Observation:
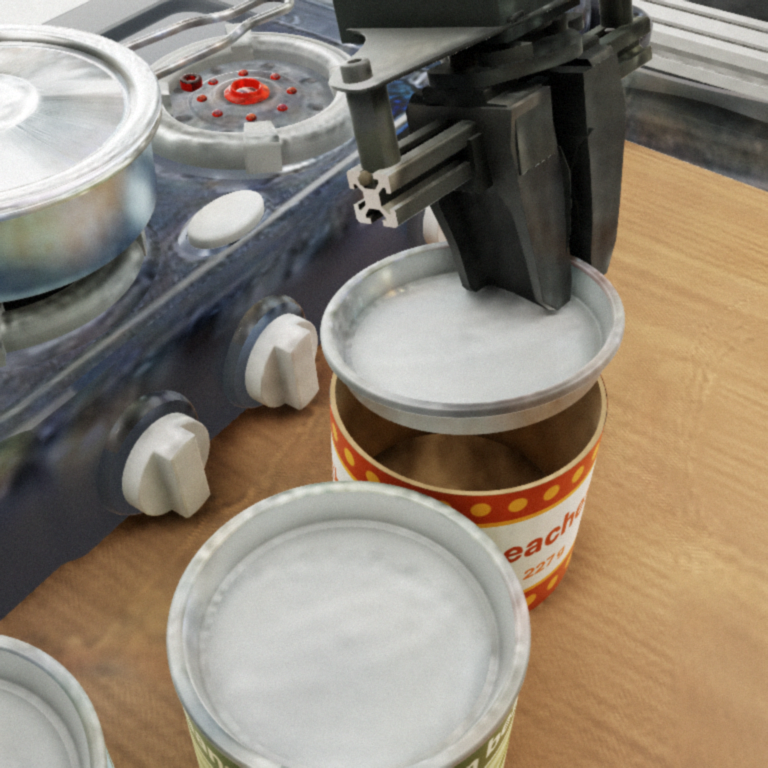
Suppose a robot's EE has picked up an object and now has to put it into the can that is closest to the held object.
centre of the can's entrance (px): (467,390)
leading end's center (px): (471,348)
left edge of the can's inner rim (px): (336,377)
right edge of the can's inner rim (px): (602,402)
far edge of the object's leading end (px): (480,276)
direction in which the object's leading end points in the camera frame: [0.10, 0.78, 0.61]
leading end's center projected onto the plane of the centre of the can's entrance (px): (467,393)
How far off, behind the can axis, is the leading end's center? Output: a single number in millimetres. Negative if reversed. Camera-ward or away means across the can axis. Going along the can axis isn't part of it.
-1.1
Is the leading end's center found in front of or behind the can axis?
in front
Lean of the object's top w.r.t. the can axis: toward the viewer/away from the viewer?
away
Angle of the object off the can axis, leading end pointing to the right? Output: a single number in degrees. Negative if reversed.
7
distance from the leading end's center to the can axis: 1.1 mm
